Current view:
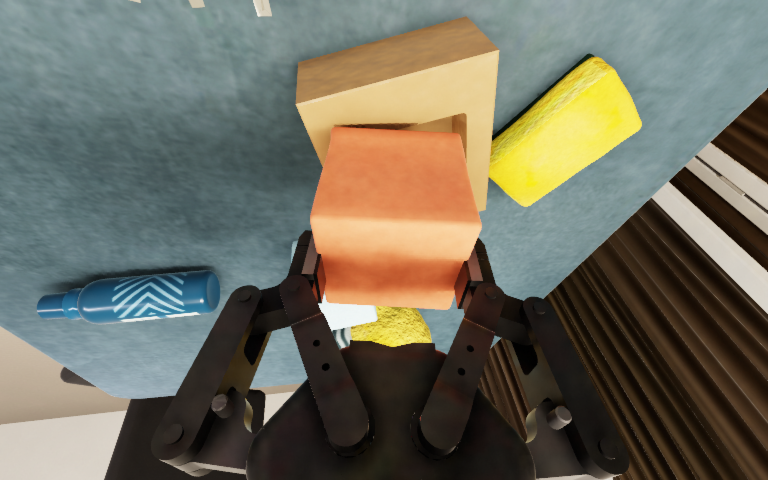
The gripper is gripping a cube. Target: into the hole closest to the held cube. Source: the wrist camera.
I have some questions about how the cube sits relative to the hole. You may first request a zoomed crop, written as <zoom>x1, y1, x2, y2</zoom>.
<zoom>200, 0, 570, 370</zoom>
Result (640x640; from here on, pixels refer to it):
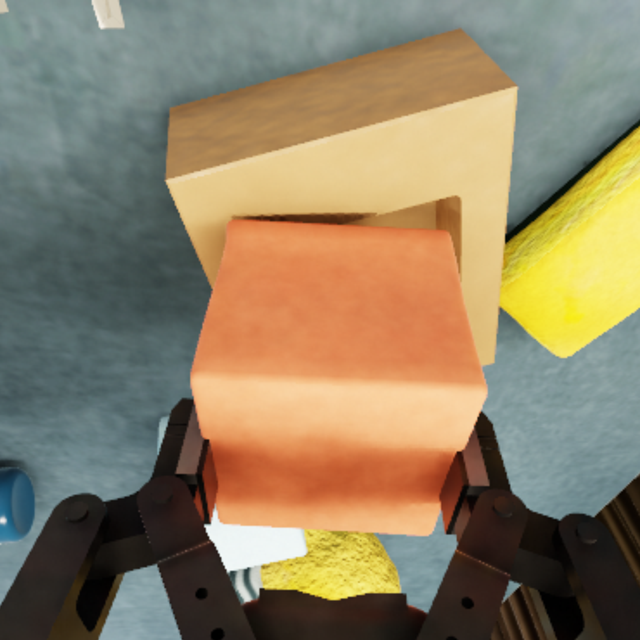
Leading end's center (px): [332, 310]
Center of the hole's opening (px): [364, 307]
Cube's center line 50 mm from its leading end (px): [331, 416]
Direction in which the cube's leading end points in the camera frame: [0.02, -0.76, 0.65]
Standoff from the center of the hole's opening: 7.5 mm
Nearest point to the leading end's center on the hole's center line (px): [368, 319]

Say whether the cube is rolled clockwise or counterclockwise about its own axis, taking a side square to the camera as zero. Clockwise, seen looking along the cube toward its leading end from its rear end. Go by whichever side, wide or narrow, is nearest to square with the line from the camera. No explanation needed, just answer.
Clockwise

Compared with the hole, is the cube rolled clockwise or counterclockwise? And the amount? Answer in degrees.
Clockwise, 13 degrees

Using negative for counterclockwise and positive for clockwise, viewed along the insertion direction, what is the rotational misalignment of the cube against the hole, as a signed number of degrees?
+13°

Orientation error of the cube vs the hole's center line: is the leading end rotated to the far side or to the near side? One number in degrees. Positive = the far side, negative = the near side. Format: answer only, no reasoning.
+3

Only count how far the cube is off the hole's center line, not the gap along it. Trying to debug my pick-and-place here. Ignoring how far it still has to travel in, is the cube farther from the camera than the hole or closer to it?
Closer
